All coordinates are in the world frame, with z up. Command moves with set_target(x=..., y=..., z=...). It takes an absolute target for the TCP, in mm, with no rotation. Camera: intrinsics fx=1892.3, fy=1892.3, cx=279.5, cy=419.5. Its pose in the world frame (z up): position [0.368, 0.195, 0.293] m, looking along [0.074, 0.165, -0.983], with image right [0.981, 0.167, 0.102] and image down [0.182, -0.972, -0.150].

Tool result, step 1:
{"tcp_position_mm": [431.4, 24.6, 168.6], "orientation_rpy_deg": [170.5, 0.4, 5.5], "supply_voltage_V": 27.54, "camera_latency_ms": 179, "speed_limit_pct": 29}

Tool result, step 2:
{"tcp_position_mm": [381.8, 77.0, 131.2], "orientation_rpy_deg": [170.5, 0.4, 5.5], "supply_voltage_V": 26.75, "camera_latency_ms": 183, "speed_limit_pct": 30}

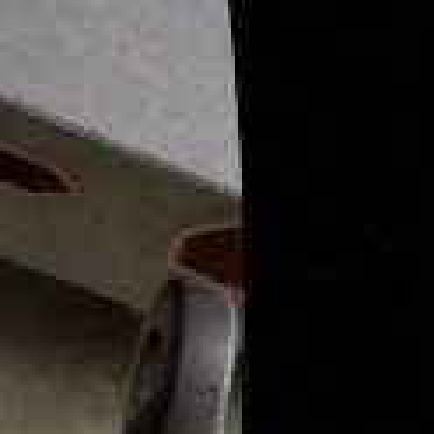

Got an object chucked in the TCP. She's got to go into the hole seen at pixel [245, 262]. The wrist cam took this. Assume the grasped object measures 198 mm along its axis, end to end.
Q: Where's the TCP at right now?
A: [381.8, 77.0, 131.2]

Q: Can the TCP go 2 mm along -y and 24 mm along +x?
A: set_target(x=405.8, y=75.0, z=131.2)
